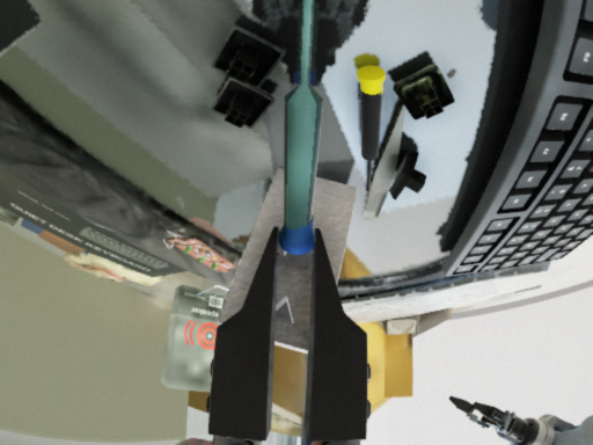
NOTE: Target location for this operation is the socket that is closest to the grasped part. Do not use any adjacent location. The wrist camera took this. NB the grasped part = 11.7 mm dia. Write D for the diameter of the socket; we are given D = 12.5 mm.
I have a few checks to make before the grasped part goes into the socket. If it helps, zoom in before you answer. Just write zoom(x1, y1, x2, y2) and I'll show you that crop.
zoom(210, 170, 400, 360)
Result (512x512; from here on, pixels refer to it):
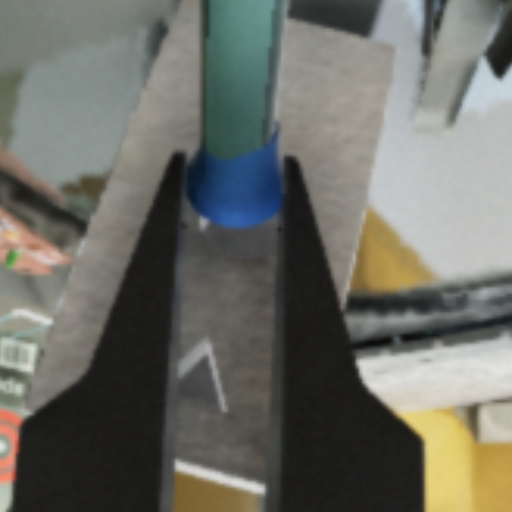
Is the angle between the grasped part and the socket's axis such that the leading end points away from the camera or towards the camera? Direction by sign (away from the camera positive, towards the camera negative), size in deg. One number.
-14
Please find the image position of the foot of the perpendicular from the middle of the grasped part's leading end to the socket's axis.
(250, 158)
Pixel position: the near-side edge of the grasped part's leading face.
(231, 232)
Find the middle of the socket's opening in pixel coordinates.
(243, 217)
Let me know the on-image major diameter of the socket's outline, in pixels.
88 px
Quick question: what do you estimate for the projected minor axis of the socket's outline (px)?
81 px
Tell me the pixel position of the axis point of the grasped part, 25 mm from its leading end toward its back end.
(245, 23)
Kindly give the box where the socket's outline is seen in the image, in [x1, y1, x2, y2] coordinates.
[199, 177, 287, 258]
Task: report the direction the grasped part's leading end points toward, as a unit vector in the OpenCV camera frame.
[-0.03, 0.67, 0.74]
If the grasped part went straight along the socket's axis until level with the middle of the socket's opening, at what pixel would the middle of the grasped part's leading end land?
(231, 245)
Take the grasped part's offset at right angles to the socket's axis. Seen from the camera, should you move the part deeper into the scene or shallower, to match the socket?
Deeper
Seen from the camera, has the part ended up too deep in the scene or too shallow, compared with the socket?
Too shallow
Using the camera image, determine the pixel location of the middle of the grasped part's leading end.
(235, 191)
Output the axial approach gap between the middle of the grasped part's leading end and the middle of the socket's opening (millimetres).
18.4 mm
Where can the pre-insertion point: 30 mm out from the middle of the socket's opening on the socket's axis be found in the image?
(256, 109)
